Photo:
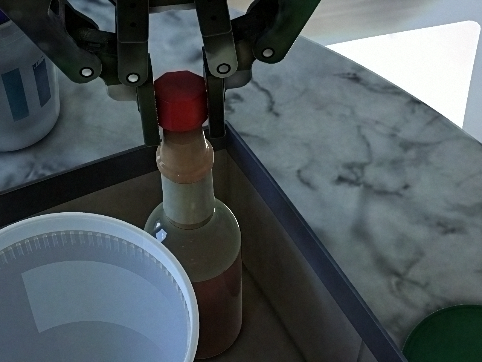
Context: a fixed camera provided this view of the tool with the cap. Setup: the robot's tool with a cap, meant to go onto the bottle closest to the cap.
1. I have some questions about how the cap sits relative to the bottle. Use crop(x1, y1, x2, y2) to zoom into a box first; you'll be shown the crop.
crop(120, 90, 220, 190)
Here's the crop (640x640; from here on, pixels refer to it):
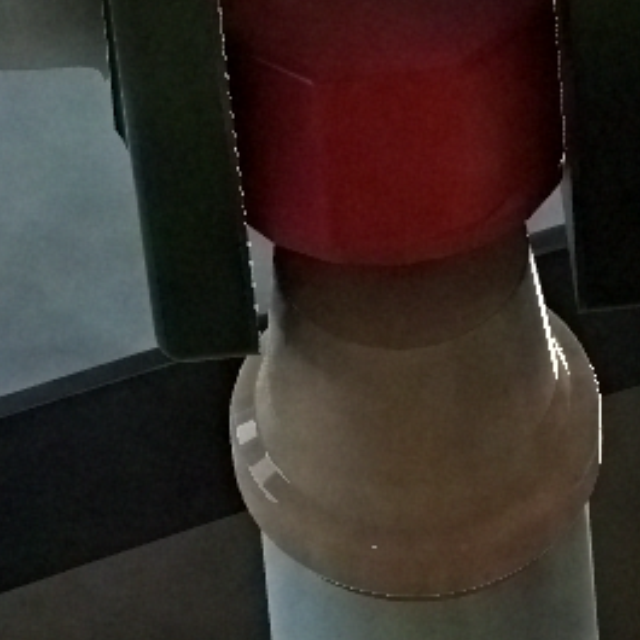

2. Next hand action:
Swing the cap's rear end 13 deg to the near side, pivoting on its bottom. Then push it straight on.
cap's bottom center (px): (392, 156)
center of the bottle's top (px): (401, 248)
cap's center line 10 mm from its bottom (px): (381, 36)
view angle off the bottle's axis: 39 deg
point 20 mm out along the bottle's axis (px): (386, 57)
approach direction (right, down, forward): [0.01, 0.59, 0.80]
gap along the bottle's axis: 10 mm
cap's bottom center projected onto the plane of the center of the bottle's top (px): (400, 248)
